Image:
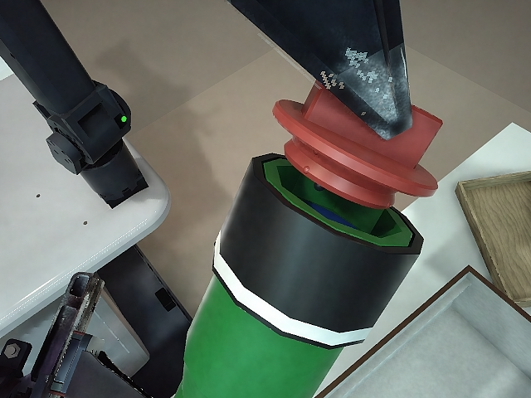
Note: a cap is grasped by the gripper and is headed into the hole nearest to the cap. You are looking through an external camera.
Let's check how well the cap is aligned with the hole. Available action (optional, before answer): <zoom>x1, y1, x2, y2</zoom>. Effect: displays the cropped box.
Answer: <zoom>220, 80, 480, 340</zoom>
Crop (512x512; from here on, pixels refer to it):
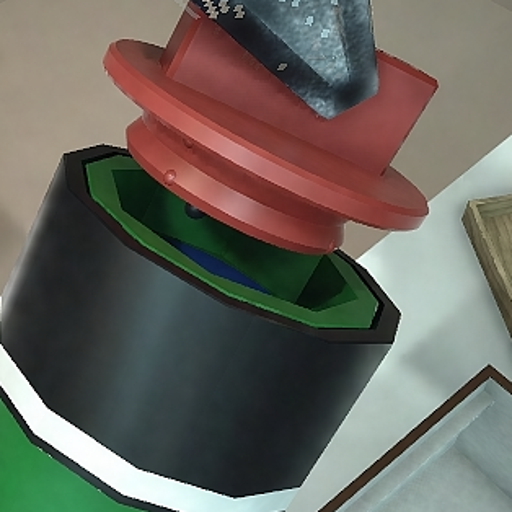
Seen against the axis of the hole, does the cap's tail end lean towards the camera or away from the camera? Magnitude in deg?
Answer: Away, 1 degree
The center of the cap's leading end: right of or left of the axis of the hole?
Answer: Left
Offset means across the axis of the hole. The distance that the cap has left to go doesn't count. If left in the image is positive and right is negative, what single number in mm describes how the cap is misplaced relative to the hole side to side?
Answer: +3.8 mm
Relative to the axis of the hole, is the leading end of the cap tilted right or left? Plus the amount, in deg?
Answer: Left, 2 degrees
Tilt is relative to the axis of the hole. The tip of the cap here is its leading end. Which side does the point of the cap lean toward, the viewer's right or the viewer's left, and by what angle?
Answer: The viewer's left, 2°
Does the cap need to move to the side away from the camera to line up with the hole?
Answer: No
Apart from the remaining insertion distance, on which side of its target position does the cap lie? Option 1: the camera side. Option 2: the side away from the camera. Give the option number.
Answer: 2
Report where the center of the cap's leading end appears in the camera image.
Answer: (229, 190)
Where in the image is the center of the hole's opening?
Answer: (233, 232)
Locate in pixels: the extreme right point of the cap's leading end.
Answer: (339, 250)
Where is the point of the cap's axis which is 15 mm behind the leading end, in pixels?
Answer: (273, 112)
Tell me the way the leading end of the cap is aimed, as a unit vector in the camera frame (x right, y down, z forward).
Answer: [-0.42, 0.84, 0.35]
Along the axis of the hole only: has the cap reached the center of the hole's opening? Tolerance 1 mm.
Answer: No
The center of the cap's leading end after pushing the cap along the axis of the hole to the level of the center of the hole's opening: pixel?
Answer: (217, 214)
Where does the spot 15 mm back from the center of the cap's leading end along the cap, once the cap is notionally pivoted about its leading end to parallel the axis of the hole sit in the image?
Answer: (271, 111)
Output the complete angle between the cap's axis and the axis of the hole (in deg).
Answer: 2 degrees
